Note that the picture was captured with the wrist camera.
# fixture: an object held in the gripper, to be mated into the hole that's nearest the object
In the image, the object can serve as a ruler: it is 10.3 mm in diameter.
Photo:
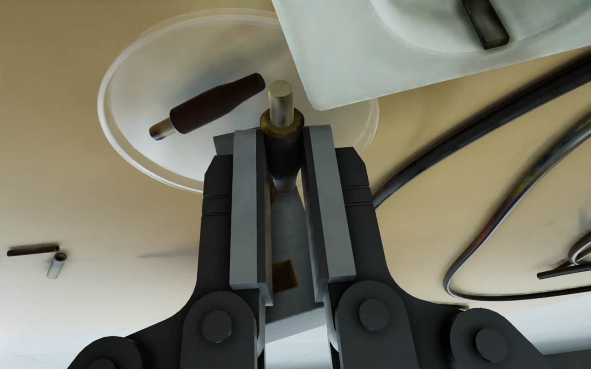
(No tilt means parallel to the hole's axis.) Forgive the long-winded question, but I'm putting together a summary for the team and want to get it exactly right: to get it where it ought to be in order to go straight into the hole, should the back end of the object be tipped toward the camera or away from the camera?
Toward

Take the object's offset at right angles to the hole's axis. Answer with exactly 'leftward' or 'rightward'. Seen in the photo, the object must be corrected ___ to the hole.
leftward

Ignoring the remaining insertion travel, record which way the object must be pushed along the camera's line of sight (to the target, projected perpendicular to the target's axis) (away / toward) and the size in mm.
Away, 2 mm

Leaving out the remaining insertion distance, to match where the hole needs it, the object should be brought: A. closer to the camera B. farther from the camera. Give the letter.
B
